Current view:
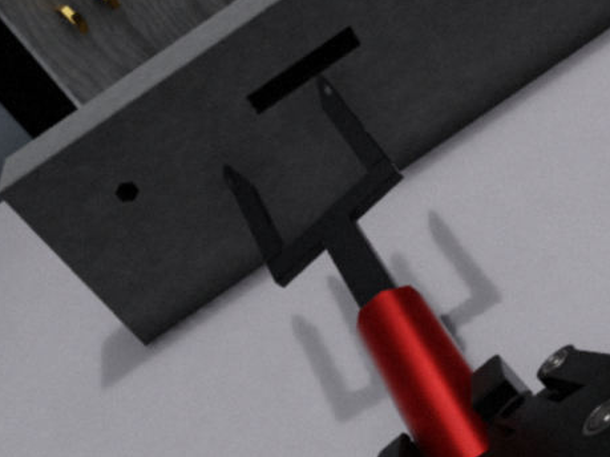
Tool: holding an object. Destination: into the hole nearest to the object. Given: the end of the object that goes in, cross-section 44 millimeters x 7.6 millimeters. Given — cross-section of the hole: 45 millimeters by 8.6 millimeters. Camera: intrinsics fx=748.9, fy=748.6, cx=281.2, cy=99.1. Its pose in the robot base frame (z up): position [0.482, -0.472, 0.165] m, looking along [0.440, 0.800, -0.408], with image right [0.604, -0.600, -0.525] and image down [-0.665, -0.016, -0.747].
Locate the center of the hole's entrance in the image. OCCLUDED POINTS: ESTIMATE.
[303, 70]
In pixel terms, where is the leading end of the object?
[273, 124]
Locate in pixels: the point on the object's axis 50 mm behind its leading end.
[334, 224]
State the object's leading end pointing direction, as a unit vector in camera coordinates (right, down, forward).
[-0.33, -0.50, 0.80]
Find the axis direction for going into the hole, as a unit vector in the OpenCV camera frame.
[-0.22, -0.34, 0.91]
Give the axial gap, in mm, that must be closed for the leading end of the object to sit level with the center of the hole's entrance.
30.2 mm
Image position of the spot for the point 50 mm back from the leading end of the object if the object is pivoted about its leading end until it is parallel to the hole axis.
[315, 196]
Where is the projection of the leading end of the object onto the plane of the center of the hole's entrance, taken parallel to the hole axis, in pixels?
[255, 92]
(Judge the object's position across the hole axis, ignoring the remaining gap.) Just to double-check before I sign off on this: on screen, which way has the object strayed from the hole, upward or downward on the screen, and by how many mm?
Downward, 6.9 mm
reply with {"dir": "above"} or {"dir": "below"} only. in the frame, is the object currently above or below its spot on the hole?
{"dir": "below"}
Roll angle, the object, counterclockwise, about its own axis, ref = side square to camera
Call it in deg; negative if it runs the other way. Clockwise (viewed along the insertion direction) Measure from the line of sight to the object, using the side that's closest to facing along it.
16
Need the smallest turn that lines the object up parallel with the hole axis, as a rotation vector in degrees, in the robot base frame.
[-11, 6, 0]
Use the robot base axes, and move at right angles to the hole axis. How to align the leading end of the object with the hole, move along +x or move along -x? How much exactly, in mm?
+x, 16.1 mm
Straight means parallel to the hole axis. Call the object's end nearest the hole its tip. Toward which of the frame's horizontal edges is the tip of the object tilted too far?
Toward the top edge
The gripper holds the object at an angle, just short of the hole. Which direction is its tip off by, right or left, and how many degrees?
Left, 7 degrees
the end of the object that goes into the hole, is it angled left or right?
left
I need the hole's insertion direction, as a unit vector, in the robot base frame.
[0.50, 0.87, 0.00]
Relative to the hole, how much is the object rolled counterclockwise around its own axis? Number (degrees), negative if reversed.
12
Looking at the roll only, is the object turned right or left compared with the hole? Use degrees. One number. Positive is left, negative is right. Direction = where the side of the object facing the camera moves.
12
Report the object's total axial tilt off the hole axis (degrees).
13 degrees
